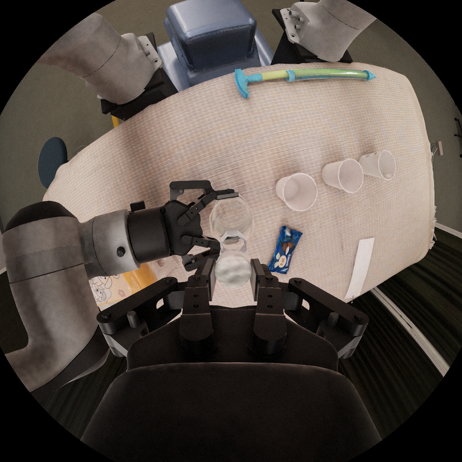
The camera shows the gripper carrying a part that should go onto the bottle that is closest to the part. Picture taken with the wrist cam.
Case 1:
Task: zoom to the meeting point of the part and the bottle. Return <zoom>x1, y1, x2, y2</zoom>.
<zoom>180, 230, 280, 330</zoom>
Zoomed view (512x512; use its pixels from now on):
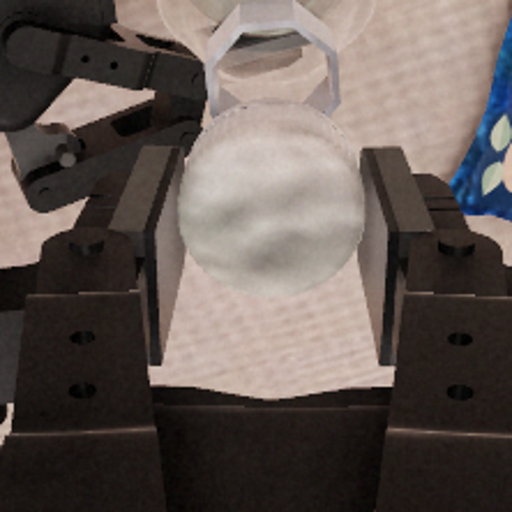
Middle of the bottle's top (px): (272, 84)
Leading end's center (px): (272, 180)
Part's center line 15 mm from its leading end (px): (271, 213)
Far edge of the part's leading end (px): (275, 257)
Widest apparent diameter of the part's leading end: 172 px
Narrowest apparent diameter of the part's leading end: 159 px
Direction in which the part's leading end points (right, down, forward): [0.02, -0.18, 0.98]
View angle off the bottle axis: 23 degrees
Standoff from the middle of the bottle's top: 8.9 mm
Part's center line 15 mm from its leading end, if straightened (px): (273, 223)
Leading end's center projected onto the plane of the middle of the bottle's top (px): (271, 158)
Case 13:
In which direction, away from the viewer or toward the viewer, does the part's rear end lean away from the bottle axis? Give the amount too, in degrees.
Toward, 7 degrees
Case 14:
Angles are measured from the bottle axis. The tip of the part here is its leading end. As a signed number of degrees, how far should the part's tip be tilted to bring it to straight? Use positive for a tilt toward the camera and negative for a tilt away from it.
+7°
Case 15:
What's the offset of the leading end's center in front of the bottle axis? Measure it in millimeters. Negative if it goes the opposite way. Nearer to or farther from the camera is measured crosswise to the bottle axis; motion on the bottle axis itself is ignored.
-15.0
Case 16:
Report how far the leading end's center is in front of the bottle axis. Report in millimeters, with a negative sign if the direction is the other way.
-15.0
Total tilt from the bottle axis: 7 degrees
